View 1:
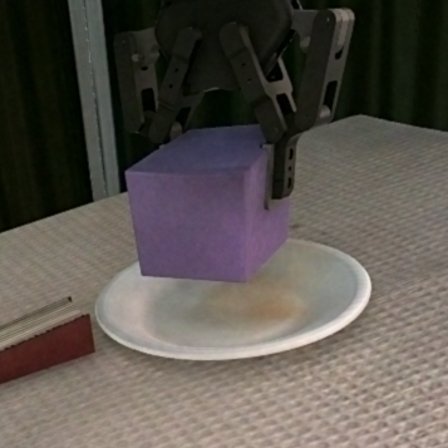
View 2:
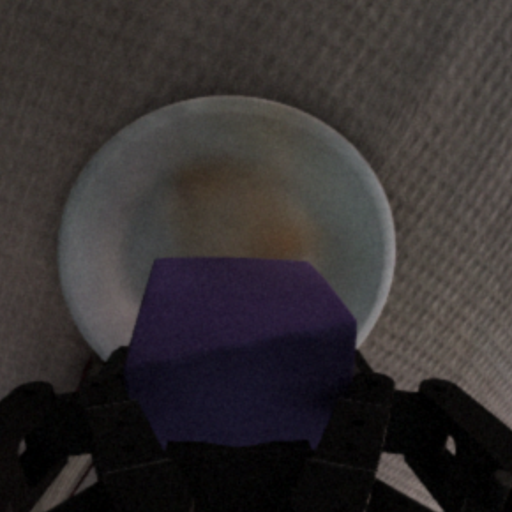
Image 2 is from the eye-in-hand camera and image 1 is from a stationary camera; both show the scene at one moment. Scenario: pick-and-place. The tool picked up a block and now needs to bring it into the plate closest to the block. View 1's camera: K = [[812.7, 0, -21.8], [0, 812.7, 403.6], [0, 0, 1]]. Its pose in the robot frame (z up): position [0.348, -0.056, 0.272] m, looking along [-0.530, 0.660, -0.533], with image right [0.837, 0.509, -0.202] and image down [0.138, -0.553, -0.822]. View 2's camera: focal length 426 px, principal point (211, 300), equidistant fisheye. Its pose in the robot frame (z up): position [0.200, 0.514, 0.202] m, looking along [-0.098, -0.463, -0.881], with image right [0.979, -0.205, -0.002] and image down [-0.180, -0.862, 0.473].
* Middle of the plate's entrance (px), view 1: (222, 290)
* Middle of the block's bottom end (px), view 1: (215, 257)
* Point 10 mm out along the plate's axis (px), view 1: (221, 276)
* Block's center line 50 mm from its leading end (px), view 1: (208, 183)
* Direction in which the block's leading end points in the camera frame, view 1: [0.24, 0.79, 0.56]
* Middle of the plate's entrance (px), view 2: (223, 278)
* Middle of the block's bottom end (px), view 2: (229, 326)
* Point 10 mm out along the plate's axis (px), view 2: (224, 287)
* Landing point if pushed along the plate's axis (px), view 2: (227, 296)
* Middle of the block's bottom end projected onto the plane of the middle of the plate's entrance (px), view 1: (217, 297)
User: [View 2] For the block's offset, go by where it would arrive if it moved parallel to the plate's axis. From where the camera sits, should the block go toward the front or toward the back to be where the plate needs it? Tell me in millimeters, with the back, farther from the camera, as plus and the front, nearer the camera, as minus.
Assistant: -10.1 mm
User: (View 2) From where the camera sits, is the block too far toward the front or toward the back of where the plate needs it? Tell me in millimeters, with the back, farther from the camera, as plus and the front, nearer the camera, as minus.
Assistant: +10.1 mm
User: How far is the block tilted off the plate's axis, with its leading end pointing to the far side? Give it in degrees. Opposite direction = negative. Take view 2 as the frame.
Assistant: -3
